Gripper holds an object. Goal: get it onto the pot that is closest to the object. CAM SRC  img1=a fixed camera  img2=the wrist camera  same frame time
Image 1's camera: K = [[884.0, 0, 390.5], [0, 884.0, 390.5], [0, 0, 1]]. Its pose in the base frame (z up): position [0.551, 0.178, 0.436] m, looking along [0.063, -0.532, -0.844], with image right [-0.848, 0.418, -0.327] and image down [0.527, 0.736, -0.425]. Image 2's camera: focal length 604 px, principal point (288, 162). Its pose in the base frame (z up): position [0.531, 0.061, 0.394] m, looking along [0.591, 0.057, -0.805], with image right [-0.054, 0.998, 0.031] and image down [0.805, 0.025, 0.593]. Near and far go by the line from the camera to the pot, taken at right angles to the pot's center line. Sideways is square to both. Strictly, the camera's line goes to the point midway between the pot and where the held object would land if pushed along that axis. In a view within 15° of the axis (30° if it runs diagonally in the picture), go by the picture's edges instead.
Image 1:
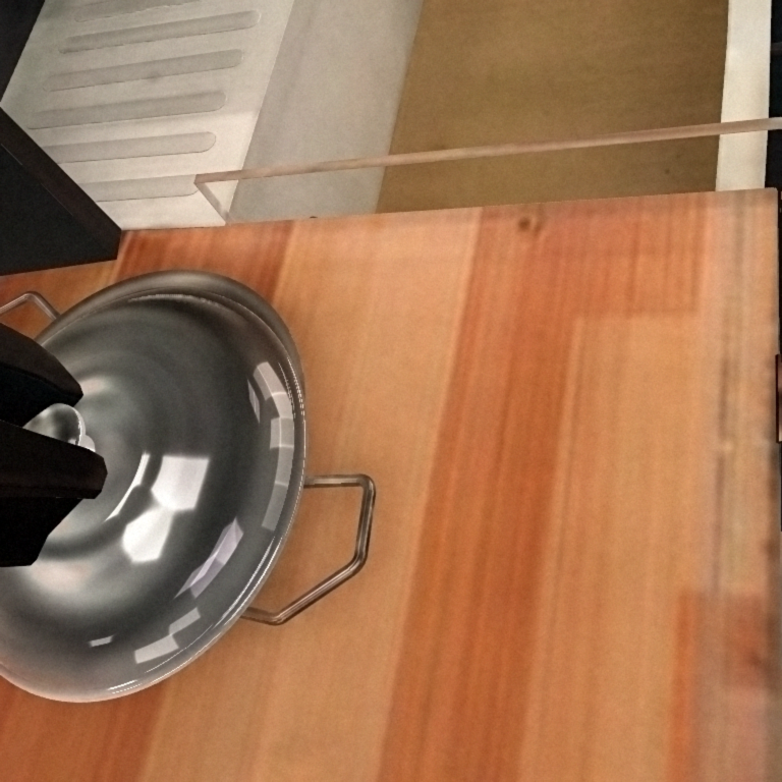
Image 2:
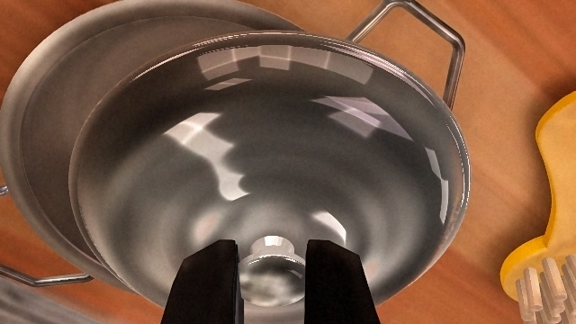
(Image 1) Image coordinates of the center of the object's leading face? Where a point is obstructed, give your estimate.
(118, 477)
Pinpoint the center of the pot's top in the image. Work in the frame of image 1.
(122, 436)
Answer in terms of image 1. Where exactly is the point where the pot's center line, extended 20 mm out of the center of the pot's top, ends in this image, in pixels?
(69, 402)
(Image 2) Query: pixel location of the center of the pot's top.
(195, 178)
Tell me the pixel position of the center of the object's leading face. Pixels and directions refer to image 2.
(272, 207)
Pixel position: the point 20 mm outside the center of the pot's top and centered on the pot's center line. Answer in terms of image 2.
(187, 233)
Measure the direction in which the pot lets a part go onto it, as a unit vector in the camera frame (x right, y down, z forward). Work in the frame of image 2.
[-0.03, -0.59, 0.80]
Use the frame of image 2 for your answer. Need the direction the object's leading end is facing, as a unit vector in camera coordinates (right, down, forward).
[-0.04, -0.64, 0.77]
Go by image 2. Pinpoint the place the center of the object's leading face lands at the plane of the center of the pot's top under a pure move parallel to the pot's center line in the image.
(272, 174)
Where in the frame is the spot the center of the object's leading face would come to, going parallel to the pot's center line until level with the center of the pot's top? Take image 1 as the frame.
(151, 496)
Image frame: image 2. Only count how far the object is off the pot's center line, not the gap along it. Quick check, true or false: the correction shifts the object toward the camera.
False
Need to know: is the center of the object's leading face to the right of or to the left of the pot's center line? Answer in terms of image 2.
right
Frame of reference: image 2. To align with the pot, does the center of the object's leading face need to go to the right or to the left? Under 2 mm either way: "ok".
left
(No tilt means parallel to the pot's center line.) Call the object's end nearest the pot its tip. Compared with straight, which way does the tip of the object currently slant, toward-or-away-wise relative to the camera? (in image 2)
Toward the camera
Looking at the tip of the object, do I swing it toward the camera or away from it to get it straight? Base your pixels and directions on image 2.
Away
